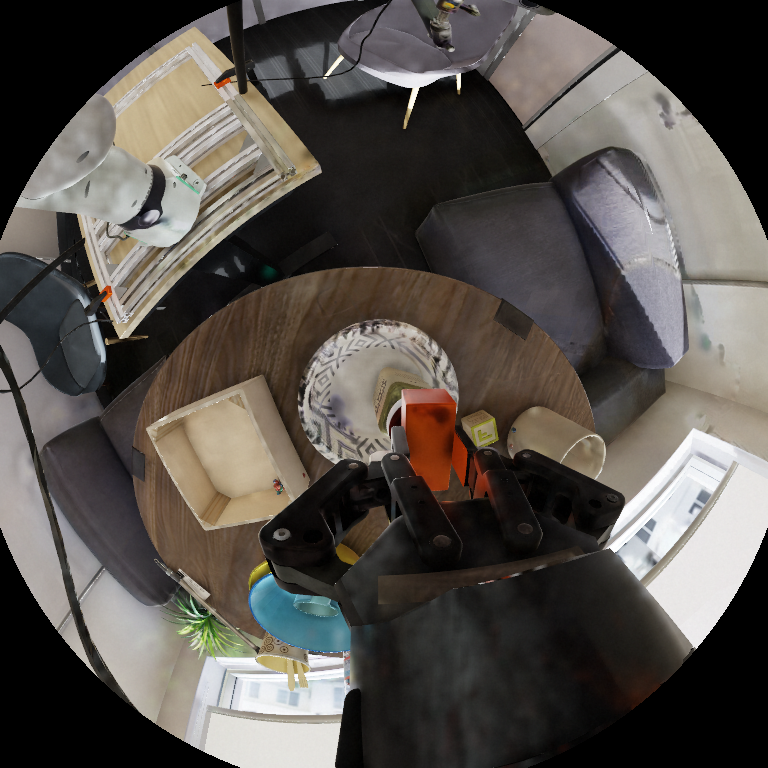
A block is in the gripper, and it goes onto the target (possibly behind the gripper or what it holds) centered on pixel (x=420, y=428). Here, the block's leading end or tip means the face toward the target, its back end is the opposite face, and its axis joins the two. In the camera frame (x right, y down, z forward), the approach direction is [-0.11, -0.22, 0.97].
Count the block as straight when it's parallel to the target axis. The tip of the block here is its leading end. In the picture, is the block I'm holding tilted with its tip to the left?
No
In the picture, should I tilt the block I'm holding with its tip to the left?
Yes
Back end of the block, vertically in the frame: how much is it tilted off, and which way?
3°, down
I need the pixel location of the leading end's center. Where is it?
(422, 430)
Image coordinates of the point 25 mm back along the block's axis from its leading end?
(428, 448)
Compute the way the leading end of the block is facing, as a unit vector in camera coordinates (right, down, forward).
[-0.02, -0.27, 0.96]
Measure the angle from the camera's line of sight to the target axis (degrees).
26 degrees
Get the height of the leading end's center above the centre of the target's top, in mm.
3.0 mm
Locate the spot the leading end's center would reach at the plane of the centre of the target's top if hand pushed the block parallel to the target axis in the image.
(421, 428)
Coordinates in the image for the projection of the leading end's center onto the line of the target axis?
(421, 430)
